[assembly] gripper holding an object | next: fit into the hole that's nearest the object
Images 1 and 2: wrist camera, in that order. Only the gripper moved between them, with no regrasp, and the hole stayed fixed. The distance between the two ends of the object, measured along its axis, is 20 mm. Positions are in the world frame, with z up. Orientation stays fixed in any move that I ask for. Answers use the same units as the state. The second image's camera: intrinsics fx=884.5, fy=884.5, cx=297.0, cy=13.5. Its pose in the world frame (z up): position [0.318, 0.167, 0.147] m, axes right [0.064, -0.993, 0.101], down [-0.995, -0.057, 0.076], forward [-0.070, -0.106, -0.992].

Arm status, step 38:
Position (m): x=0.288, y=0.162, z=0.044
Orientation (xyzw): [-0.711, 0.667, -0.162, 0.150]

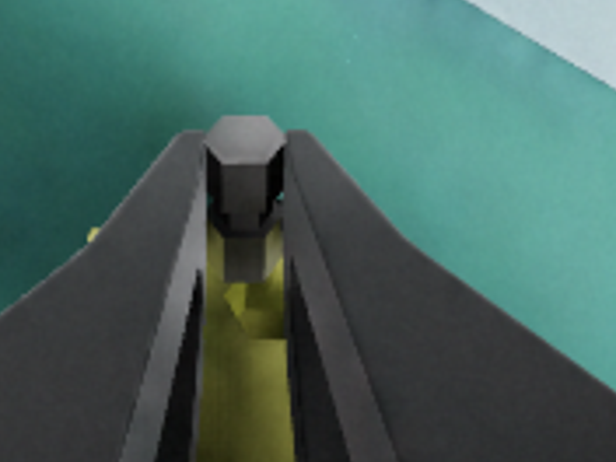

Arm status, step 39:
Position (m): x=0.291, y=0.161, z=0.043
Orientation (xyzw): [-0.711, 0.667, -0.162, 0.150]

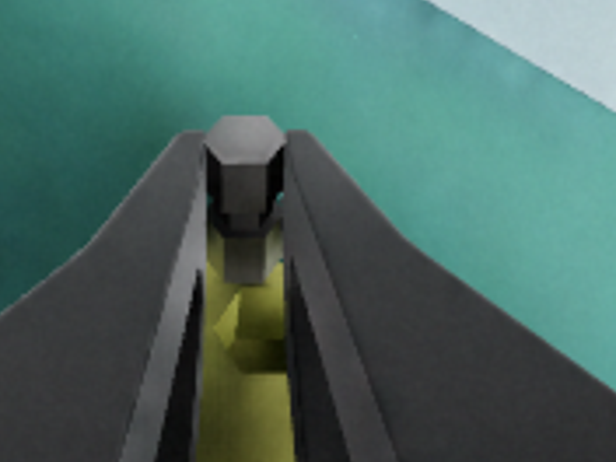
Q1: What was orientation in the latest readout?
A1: [-0.711, 0.667, -0.162, 0.150]

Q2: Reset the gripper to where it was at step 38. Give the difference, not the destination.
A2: x=-0.003, y=0.001, z=0.001
